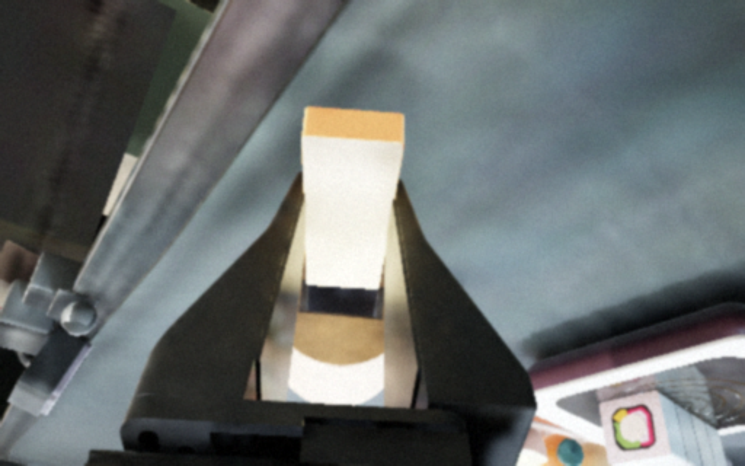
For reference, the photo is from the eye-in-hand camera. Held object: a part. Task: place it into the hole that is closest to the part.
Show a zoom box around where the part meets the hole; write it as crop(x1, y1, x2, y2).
crop(120, 20, 470, 370)
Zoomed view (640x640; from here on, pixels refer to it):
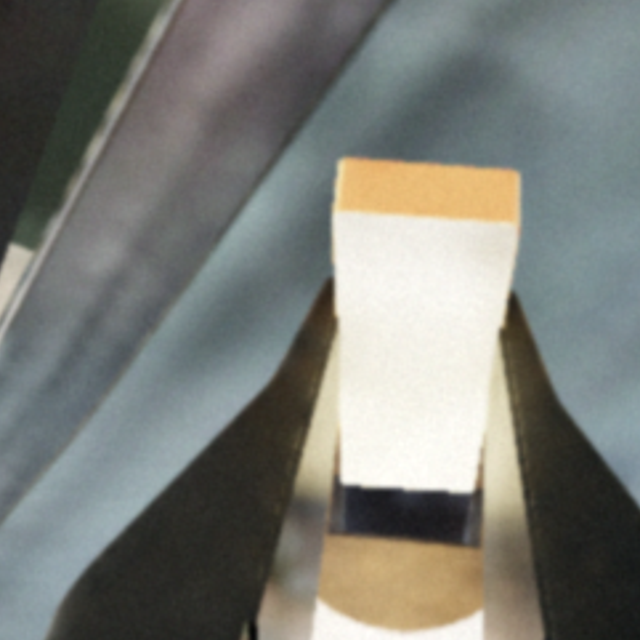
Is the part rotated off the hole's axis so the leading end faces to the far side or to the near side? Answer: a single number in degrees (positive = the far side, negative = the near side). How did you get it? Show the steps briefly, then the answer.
If it were straight, the part would be seen about 31° from end-on
It's seen about 29° from end-on
Its tail end leans 31 - 29 = 2° to the near side, so its leading end points to the far side
Final answer: 2
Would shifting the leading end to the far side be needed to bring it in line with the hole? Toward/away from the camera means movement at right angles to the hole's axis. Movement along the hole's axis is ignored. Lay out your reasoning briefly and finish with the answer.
Leading end at (408, 466), hole at (406, 511)
Gap along the axis ≈ 25.4 mm
Pushed straight in, it lands at (402, 529)
Its miss has a component of 18.8 px to the near side
Scale that way ≈ 4.33 px/mm
Offset = 18.8 / 4.33 = 4.3 mm
Final answer: Yes
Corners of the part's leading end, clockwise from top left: (345, 440), (474, 448), (473, 493), (341, 484)
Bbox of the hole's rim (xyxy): [338, 480, 472, 543]
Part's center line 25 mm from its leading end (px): (413, 394)
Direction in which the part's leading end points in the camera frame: [-0.07, 0.54, 0.84]
